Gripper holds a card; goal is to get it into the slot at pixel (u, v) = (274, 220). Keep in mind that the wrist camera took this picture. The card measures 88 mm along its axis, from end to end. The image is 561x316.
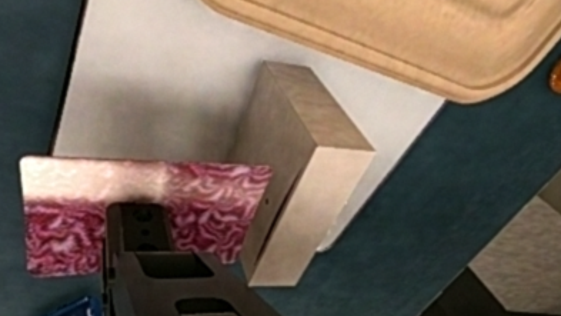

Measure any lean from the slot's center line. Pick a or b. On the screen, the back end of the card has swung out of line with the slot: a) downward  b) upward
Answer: a
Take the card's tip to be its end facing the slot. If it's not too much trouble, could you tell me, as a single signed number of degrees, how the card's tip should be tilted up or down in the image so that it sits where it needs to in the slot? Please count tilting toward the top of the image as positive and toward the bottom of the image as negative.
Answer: -2°
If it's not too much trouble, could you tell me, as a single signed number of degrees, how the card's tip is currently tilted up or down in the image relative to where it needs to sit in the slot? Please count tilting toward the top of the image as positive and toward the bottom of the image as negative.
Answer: +2°
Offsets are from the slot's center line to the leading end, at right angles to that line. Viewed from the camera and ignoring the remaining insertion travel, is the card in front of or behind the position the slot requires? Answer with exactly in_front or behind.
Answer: in_front
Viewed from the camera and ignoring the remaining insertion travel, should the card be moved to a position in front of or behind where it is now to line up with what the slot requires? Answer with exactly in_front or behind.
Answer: behind
